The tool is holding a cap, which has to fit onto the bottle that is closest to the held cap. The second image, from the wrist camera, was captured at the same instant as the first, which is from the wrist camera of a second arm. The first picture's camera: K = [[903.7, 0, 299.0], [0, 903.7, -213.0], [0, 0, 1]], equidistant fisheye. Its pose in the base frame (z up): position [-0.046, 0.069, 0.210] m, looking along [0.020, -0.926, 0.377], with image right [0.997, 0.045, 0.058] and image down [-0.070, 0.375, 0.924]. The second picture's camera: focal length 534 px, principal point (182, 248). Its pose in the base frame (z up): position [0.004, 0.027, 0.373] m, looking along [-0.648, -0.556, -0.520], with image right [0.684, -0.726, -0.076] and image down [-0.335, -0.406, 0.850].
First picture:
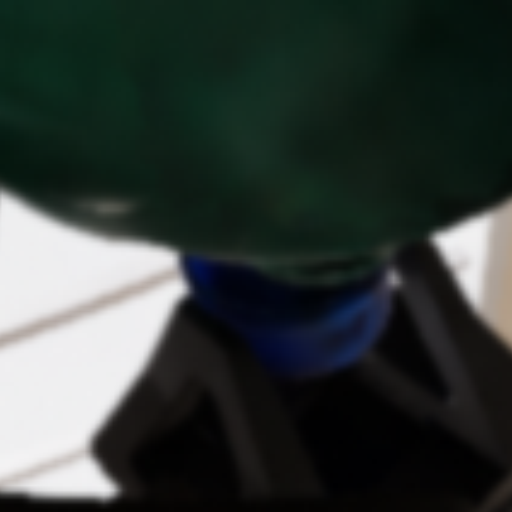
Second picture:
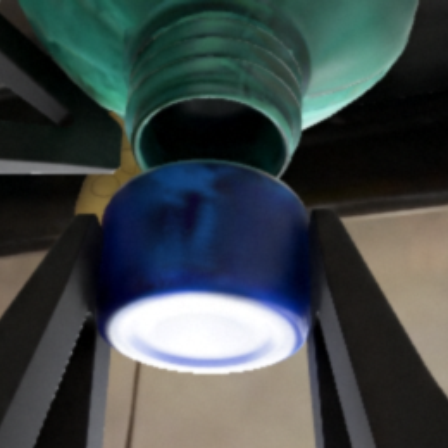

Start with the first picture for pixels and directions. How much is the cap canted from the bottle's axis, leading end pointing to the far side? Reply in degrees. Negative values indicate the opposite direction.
0.5
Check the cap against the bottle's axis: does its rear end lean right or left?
right
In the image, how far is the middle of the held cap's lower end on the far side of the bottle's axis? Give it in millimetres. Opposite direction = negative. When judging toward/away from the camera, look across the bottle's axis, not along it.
5.2
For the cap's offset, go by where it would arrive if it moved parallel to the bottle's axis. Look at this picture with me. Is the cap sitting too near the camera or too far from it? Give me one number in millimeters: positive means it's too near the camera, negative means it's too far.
-5.2 mm
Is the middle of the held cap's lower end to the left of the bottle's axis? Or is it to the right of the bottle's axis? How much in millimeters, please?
5.3 mm left
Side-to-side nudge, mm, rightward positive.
5.3 mm
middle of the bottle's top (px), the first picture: (317, 213)
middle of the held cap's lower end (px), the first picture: (283, 232)
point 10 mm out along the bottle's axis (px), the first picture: (320, 255)
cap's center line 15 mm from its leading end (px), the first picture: (293, 287)
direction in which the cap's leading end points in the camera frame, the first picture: [-0.10, -0.92, -0.37]
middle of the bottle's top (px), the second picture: (210, 154)
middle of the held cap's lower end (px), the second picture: (205, 228)
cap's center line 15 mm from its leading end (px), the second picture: (202, 306)
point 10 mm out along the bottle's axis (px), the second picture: (207, 202)
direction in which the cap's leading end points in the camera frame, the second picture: [0.05, -0.83, 0.55]
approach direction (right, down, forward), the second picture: [0.08, -0.85, 0.52]
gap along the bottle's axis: 10.0 mm
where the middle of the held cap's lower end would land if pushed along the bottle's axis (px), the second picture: (208, 182)
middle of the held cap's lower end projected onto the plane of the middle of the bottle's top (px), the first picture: (279, 191)
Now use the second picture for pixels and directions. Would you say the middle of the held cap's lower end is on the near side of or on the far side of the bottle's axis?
far side
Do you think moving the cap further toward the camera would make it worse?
No
